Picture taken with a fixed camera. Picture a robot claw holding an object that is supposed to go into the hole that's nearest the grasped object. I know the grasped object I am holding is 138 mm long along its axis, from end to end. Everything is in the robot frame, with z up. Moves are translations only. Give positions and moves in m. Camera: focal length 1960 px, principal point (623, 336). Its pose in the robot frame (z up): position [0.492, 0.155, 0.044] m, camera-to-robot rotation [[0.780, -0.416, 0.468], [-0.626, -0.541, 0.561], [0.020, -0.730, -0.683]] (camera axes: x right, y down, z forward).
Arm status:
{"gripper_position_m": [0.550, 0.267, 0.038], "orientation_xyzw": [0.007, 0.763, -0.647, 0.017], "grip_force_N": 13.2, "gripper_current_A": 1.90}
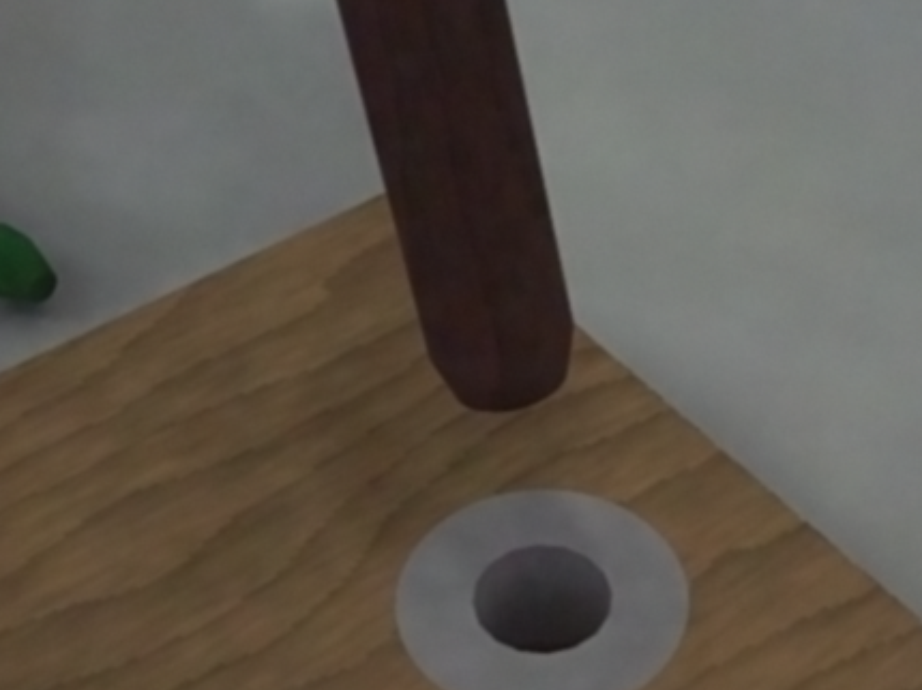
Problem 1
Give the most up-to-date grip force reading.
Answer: 13.2 N

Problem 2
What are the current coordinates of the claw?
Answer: [0.550, 0.267, 0.038]

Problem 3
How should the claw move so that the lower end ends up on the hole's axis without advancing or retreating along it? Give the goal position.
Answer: [0.551, 0.264, 0.038]
